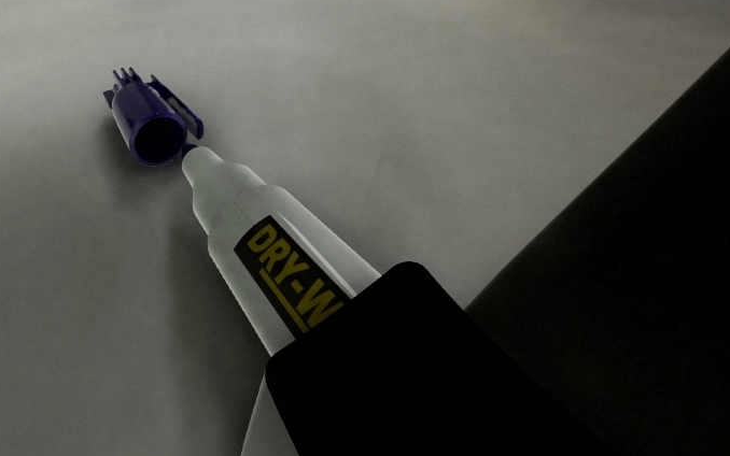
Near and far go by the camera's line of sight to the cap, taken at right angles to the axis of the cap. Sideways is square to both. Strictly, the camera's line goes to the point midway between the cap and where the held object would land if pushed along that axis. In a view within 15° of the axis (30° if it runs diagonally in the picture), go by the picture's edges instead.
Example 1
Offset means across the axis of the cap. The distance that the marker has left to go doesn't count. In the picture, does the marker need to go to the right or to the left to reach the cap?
It needs to go to the left.
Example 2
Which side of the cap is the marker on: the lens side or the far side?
the lens side
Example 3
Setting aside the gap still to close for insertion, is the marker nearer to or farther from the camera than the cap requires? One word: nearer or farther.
nearer
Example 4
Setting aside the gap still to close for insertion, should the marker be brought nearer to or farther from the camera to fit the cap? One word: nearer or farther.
farther
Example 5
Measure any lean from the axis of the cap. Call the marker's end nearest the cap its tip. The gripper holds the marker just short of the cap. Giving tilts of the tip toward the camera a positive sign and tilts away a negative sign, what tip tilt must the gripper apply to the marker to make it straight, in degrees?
+4°
